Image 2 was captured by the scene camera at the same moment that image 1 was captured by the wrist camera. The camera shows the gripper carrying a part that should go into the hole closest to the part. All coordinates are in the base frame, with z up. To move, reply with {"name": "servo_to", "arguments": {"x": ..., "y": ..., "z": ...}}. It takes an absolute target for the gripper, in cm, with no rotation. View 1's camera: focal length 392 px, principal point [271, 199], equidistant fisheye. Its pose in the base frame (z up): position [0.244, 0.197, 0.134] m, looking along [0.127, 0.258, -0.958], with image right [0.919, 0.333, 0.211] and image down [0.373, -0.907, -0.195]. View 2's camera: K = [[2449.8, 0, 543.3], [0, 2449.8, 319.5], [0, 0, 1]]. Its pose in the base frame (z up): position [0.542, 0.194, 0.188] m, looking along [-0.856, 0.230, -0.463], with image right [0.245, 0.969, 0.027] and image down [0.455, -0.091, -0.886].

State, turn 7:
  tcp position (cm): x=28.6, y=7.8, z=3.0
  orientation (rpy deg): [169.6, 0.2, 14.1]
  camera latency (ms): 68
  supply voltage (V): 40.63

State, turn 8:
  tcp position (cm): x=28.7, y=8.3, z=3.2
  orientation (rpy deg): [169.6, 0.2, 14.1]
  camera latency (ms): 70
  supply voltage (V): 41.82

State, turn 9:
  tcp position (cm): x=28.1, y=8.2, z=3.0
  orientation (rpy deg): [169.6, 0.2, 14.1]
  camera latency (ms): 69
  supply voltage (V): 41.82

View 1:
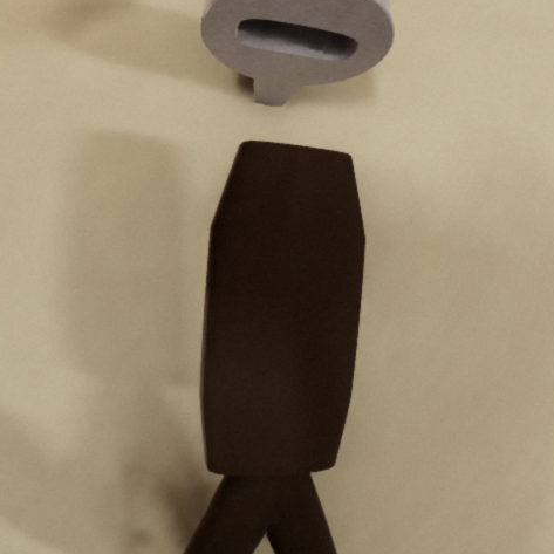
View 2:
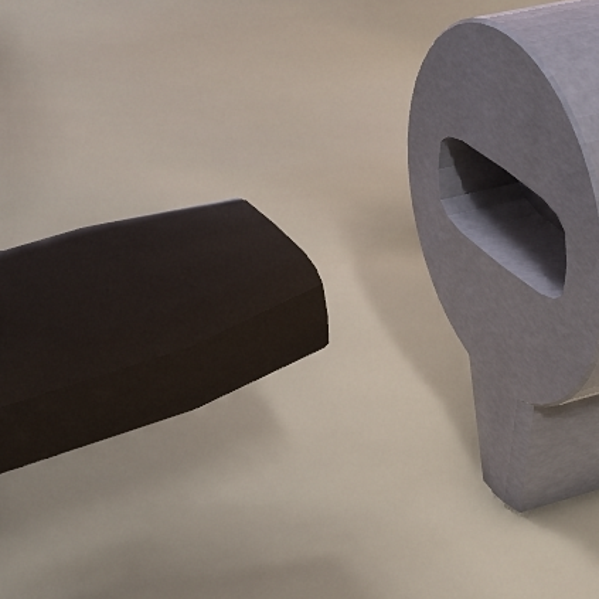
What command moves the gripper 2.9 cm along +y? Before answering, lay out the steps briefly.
Now at x=28.1, y=8.2, z=3.0
Move by x=0.0, y=2.9, z=0.0
x: 28.1 + 0.0 = 28.1
y: 8.2 + 2.9 = 11.1
z: 3.0 + 0.0 = 3.0
Answer: {"name": "servo_to", "arguments": {"x": 28.1, "y": 11.1, "z": 3.0}}

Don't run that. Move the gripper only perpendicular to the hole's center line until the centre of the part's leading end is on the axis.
{"name": "servo_to", "arguments": {"x": 28.1, "y": 8.2, "z": 3.1}}

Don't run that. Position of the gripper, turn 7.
x=28.6, y=7.8, z=3.0
